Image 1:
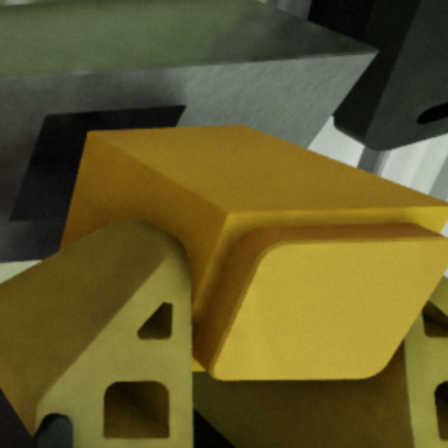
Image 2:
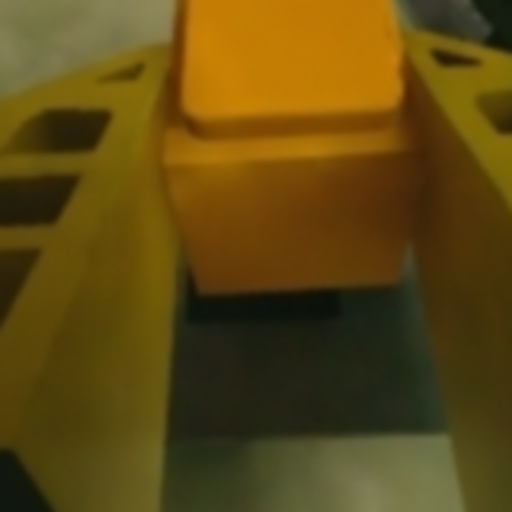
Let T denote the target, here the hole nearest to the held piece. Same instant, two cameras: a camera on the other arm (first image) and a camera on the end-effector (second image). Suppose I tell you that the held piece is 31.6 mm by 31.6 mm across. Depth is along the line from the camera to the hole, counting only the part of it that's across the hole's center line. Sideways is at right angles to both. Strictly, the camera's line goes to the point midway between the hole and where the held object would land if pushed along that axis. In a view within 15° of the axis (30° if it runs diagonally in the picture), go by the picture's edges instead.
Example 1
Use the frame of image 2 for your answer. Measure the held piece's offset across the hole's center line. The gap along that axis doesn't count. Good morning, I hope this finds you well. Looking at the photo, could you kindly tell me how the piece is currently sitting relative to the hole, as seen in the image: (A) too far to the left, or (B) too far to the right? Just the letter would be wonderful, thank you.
B
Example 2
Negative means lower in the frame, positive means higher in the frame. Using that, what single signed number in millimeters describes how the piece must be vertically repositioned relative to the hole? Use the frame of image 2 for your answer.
-1.6 mm
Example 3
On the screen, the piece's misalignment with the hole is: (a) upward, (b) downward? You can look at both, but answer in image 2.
(a) upward
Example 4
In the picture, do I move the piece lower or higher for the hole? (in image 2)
Move it lower in the picture.
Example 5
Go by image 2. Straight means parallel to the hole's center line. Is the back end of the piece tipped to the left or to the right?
left
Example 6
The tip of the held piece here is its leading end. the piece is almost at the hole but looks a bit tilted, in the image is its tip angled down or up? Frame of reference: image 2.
its tip is angled down.
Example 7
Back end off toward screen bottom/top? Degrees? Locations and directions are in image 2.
Toward screen top, 13°
